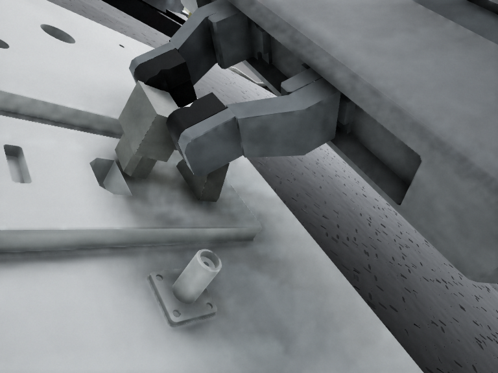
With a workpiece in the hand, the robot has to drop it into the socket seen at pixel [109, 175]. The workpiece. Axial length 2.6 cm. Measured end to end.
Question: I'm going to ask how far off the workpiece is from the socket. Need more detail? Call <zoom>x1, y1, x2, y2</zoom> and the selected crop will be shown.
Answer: <zoom>50, 70, 200, 220</zoom>
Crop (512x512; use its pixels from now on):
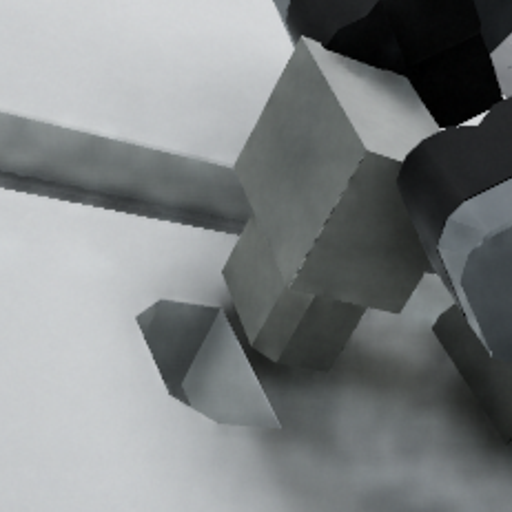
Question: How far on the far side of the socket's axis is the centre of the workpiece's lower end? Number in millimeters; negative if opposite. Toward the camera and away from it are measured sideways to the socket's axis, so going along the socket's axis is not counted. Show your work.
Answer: Bottom at (272, 315), socket at (203, 359)
Gap along the axis ≈ 2.8 mm
Pushed straight in, it lands at (261, 335)
Its miss has a component of 46.9 px to the far side
Scale that way ≈ 5.22 px/mm
Offset = 46.9 / 5.22 = 9.0 mm
=> 9.0
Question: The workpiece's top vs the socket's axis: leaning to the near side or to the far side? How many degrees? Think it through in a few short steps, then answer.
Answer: Bottom at (272, 315)
20 mm back along its center line: (358, 162)
If it were straight, that would be at (356, 161)
The difference has a component of 0.5 px to the far side
At about 3.82 px/mm, that's 0.5 / 3.82 = 0.1 mm
Its top leans asin(0.1 / 20) = 0° that way
=> 0 deg
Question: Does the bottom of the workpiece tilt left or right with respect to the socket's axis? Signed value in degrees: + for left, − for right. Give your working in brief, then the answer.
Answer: Bottom at (272, 315)
20 mm back along its center line: (358, 162)
If it were straight, that would be at (356, 161)
The difference has a component of 3.0 px right
At about 10.65 px/mm, that's 3.0 / 10.65 = 0.3 mm
Its top leans asin(0.3 / 20) = 1° that way, so its bottom points left
=> 1
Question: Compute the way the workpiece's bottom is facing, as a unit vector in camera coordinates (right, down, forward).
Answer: [-0.56, 0.73, 0.39]
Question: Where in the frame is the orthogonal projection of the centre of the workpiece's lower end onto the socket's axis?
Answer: (214, 338)
